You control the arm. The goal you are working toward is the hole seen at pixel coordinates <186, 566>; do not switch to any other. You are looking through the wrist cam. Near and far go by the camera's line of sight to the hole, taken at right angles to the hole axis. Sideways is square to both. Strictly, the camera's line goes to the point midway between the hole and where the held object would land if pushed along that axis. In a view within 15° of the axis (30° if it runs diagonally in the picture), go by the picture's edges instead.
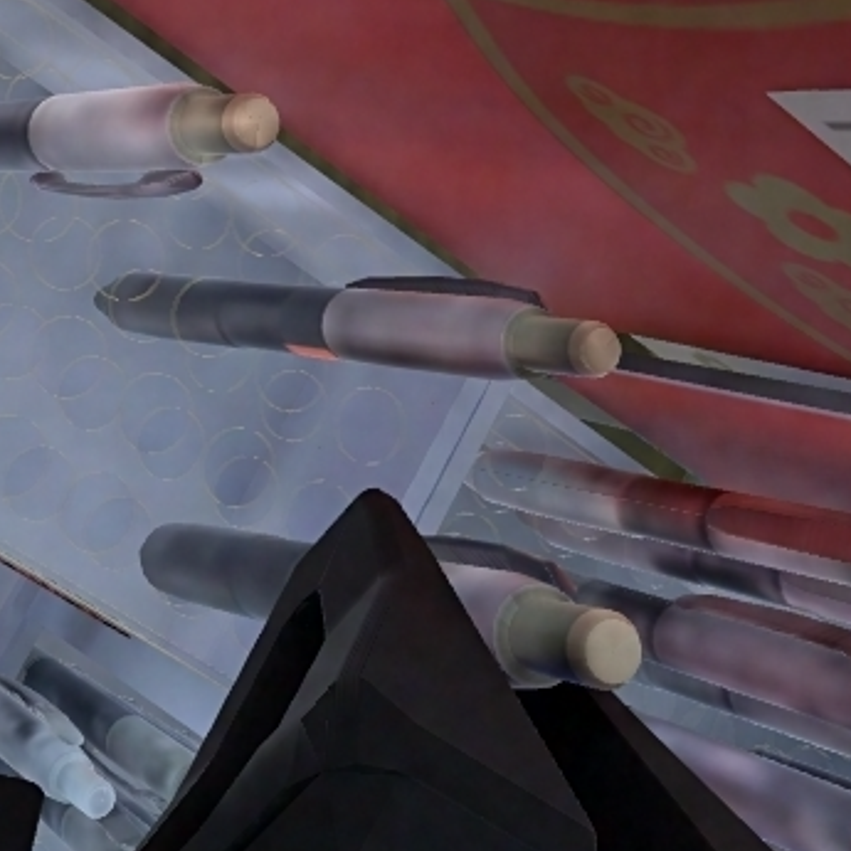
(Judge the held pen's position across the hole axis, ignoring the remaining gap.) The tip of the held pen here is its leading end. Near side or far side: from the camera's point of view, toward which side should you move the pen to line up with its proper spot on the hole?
Far side

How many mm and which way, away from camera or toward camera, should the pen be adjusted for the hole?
7.6 mm away from the camera.

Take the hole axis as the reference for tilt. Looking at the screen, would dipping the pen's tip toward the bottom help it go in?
No

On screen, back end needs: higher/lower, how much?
Lower, 4°

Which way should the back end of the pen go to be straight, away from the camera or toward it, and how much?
Away from the camera, 11 degrees.

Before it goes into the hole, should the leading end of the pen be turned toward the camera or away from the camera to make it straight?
toward

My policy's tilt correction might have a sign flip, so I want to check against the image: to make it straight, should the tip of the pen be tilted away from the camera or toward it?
The tip should be tilted toward the camera.
